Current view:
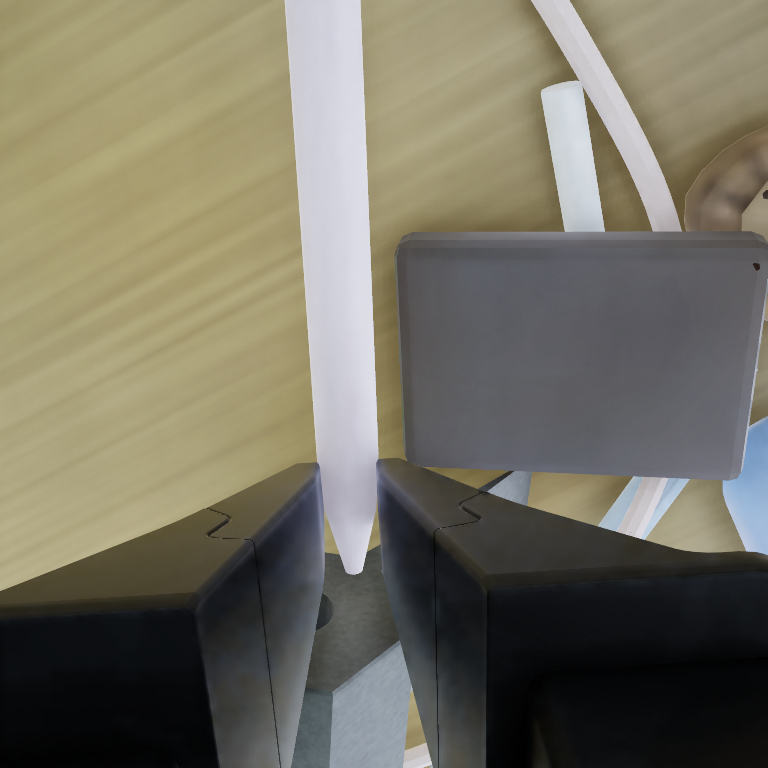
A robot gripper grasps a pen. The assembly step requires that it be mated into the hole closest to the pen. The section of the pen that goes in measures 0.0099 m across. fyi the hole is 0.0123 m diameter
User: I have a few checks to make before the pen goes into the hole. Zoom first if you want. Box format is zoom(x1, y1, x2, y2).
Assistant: zoom(190, 390, 510, 710)
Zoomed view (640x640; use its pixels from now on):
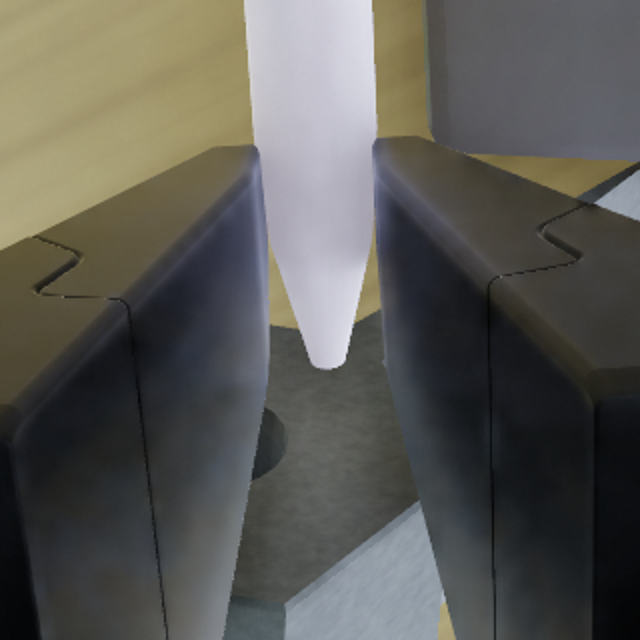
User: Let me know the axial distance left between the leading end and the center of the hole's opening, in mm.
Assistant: 8
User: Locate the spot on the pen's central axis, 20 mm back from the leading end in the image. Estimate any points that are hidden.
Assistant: (317, 153)
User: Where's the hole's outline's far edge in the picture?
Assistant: (220, 394)
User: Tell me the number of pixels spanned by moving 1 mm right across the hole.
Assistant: 11.5
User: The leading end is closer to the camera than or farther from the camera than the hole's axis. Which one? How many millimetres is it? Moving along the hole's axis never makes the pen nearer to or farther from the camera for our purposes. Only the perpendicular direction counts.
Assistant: 1 mm farther
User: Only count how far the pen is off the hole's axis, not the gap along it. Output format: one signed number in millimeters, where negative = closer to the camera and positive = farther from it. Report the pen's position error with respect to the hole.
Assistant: 1
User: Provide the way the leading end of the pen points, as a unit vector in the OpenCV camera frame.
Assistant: [0.03, 0.92, 0.39]
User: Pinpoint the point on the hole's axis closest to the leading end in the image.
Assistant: (219, 360)
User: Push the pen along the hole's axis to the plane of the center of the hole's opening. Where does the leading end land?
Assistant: (323, 437)
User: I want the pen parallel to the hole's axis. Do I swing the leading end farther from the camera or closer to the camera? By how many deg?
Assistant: 2° farther
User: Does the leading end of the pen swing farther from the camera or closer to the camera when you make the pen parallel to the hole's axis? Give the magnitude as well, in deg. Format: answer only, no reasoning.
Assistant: 2° farther
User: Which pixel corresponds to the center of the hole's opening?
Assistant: (217, 439)
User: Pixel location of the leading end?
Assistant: (327, 358)
